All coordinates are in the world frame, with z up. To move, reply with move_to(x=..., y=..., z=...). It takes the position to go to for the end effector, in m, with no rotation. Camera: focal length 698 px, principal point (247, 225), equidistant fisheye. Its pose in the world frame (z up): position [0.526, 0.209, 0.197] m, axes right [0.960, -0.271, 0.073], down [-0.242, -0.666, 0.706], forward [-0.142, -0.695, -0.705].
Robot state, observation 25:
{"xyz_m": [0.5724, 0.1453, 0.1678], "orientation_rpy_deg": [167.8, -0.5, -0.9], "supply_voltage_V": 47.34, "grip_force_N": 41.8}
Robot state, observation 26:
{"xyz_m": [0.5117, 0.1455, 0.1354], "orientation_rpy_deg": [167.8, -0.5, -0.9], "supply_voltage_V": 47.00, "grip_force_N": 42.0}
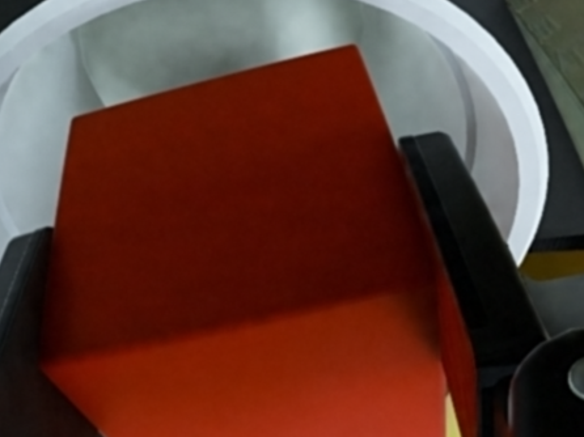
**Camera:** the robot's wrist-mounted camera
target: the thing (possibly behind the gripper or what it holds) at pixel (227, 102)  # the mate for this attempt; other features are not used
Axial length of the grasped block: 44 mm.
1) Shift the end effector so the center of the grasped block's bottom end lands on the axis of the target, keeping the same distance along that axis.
move_to(x=0.5090, y=0.1417, z=0.1354)
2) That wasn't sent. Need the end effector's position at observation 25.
[0.5724, 0.1453, 0.1678]
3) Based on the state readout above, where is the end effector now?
[0.5117, 0.1455, 0.1354]
